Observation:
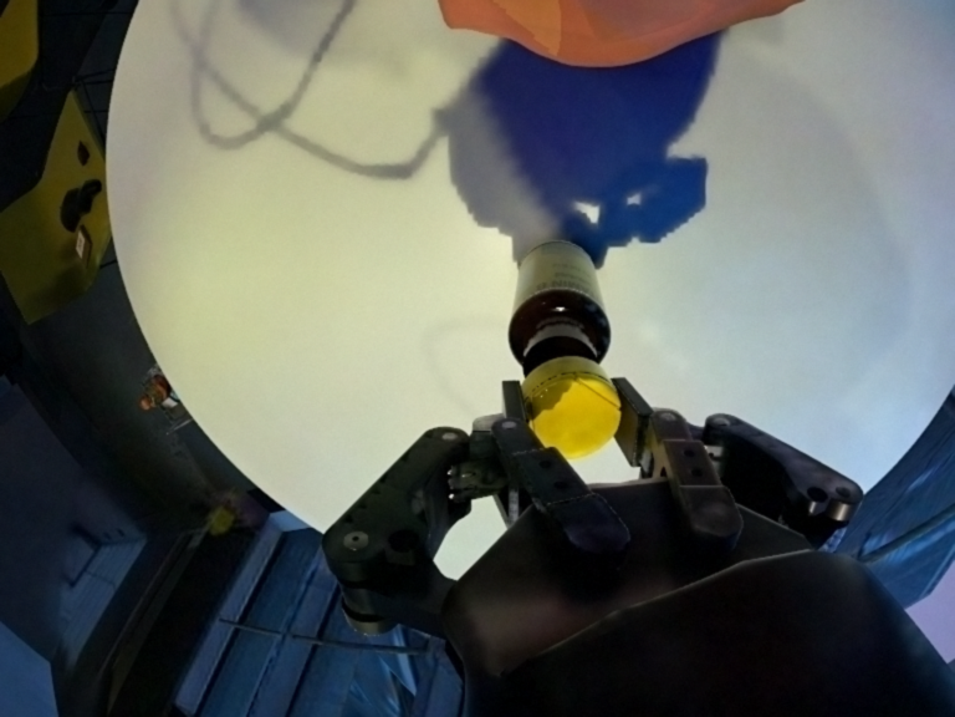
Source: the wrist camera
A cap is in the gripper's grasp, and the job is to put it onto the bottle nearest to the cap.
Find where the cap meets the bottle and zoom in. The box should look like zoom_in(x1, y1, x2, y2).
zoom_in(500, 270, 670, 440)
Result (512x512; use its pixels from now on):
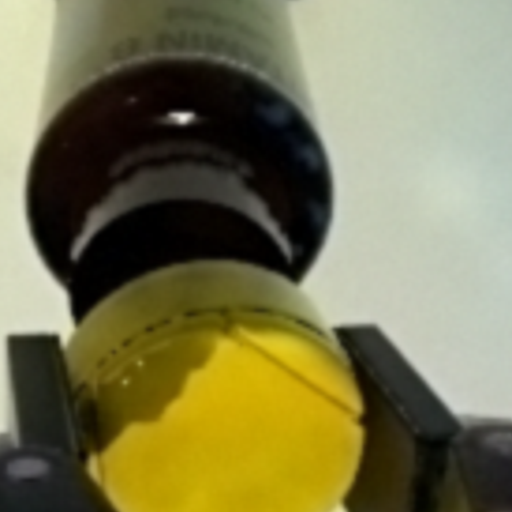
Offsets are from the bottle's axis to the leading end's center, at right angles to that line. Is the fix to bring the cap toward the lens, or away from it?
Toward the lens, 6.2 mm.
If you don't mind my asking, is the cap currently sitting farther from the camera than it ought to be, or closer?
farther
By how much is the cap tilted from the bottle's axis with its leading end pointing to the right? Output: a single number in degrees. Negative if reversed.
-10
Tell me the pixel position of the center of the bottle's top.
(181, 298)
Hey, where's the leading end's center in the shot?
(196, 385)
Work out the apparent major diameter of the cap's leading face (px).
288 px
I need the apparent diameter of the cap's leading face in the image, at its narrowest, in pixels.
226 px
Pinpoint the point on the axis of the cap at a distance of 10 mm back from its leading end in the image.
(210, 431)
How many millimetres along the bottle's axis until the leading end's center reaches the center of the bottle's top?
11.8 mm
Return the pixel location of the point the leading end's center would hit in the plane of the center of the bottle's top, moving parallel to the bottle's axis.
(194, 333)
